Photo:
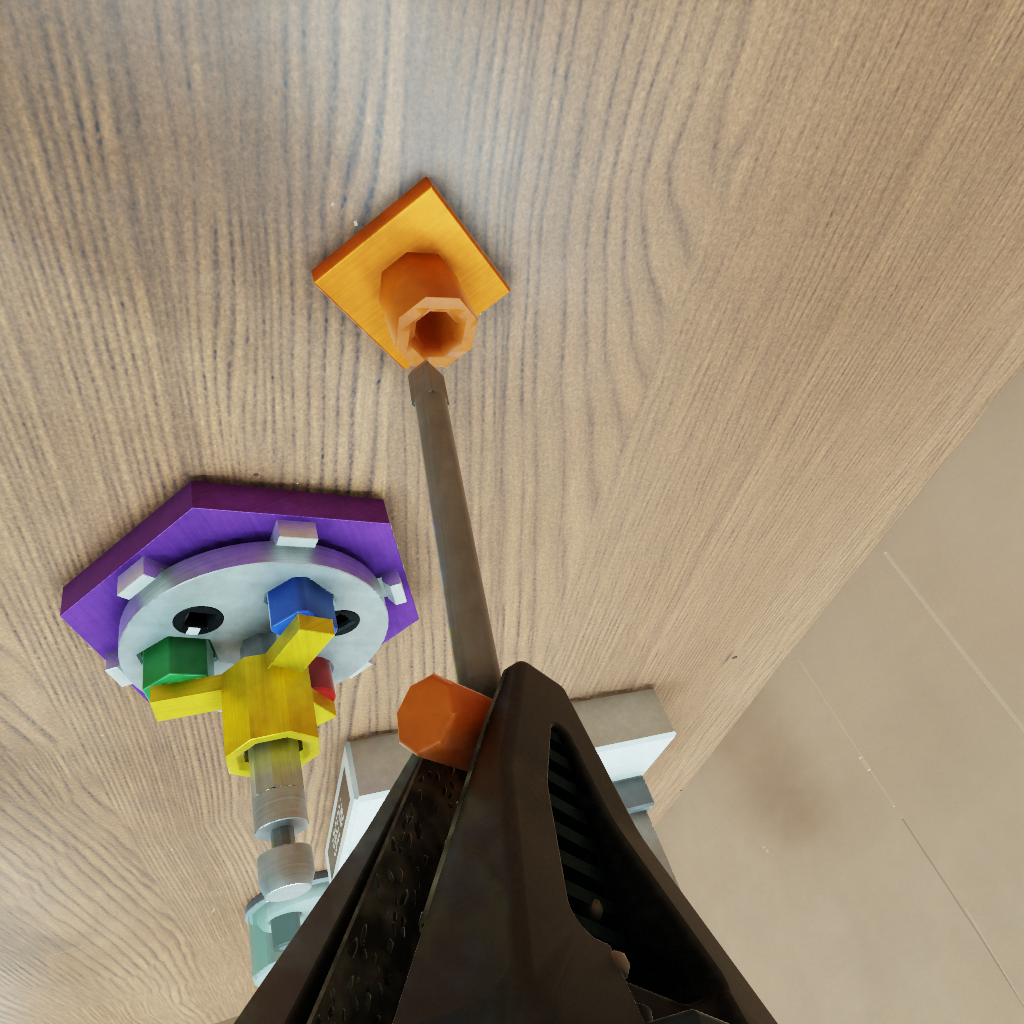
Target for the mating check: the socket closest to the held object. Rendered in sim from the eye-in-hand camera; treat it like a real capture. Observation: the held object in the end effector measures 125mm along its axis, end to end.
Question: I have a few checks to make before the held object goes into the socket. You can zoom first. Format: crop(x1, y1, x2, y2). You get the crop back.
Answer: crop(350, 300, 510, 460)
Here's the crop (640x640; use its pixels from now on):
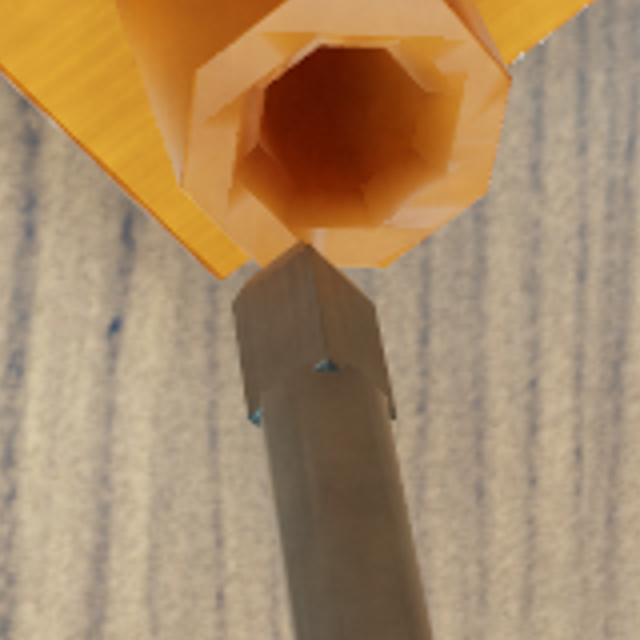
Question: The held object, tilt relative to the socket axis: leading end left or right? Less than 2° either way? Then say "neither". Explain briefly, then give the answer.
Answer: Leading end at [299, 282]
30 mm back along its center line: [345, 550]
If it were straight, that would be at [397, 537]
The difference has a component of 52.4 px left
At about 14.33 px/mm, that's 52.4 / 14.33 = 3.7 mm
Its tail end leans asin(3.7 / 30) = 7° that way, so its leading end points right
Final answer: right
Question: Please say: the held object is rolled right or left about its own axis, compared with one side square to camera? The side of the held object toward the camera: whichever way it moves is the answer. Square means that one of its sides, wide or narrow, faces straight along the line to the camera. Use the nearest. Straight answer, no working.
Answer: left
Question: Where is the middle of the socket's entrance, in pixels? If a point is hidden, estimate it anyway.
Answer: [347, 134]
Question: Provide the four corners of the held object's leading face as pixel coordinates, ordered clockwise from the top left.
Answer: [234, 281], [303, 229], [363, 282], [295, 333]
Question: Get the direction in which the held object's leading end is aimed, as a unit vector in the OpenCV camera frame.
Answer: [-0.19, -0.75, 0.63]
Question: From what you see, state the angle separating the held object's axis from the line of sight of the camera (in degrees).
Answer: 38°
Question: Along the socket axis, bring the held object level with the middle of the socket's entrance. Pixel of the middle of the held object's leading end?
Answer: [254, 164]
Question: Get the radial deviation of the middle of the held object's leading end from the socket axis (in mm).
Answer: 7.9 mm
